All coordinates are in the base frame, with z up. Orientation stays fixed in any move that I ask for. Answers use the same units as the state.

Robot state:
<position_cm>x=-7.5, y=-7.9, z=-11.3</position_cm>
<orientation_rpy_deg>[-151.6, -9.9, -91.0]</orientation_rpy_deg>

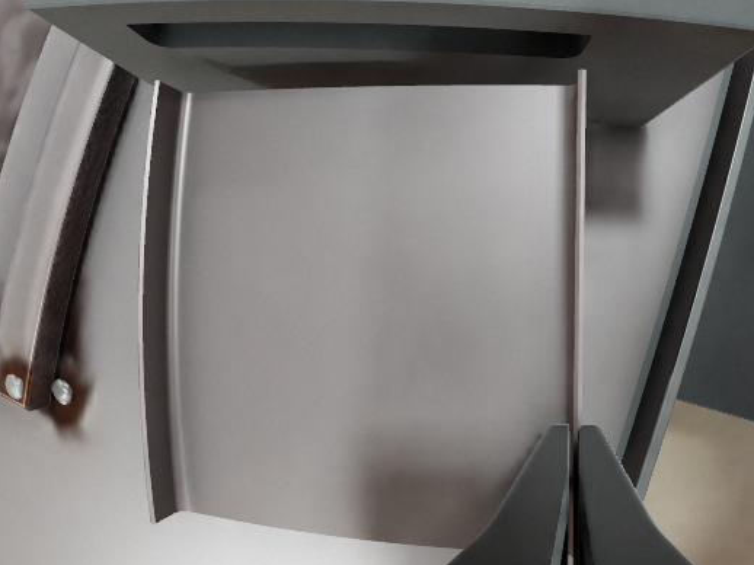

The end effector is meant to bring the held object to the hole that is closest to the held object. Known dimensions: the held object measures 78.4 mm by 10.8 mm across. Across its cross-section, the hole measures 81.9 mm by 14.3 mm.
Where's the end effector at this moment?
x=-7.5, y=-7.9, z=-11.3
